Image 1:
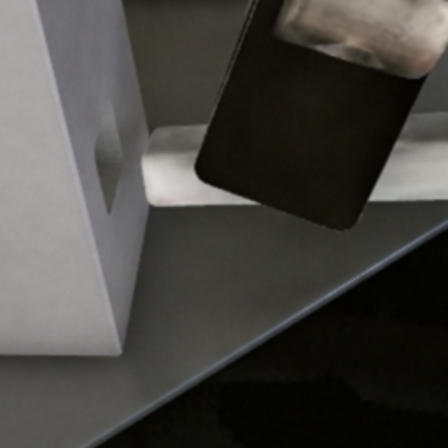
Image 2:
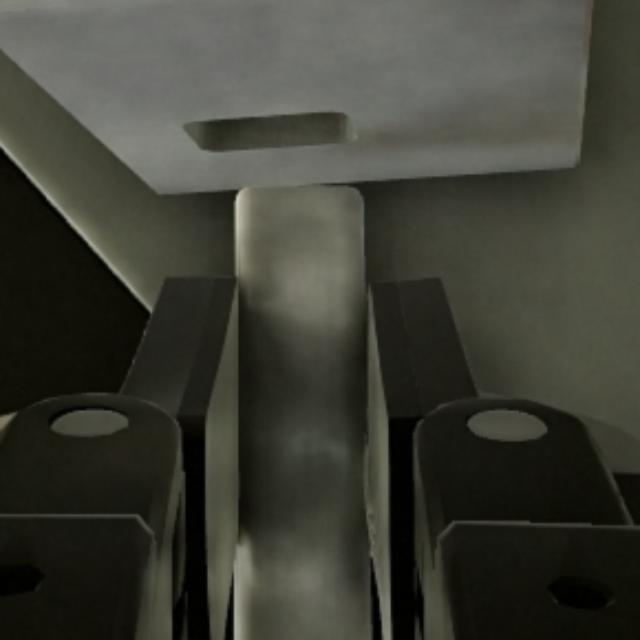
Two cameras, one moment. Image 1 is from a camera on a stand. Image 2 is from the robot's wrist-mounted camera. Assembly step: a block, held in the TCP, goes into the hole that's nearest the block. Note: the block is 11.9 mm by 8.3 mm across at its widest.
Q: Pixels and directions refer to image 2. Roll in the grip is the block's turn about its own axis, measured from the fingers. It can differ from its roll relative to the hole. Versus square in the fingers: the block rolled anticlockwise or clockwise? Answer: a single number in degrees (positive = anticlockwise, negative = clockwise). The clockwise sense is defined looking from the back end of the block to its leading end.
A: -2
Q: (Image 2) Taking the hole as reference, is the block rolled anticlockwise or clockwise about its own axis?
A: clockwise
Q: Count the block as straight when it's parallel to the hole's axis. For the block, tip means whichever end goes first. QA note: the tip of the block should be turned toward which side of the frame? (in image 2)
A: Left
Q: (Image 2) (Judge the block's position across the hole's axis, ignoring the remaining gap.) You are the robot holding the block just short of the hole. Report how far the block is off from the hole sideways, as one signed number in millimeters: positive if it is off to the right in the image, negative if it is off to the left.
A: +2.4 mm
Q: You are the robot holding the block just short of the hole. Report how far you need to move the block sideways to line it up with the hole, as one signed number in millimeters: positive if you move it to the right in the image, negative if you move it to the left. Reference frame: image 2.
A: -2.4 mm
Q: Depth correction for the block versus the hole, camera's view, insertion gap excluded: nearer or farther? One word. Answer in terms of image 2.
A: nearer
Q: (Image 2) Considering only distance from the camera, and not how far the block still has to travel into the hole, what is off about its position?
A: It is too far from the camera
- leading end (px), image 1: (149, 166)
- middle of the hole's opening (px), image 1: (109, 155)
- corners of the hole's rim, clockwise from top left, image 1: (109, 94), (123, 158), (109, 220), (92, 152)
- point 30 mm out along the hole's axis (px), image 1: (322, 143)
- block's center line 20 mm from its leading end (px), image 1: (287, 160)
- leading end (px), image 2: (298, 192)
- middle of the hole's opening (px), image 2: (271, 132)
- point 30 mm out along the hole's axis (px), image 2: (282, 459)
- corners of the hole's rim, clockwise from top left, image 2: (177, 122), (345, 110), (360, 142), (203, 153)
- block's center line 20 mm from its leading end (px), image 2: (300, 406)
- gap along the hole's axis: 5.1 mm
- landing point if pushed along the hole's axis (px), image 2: (296, 140)
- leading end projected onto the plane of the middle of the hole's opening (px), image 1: (115, 167)
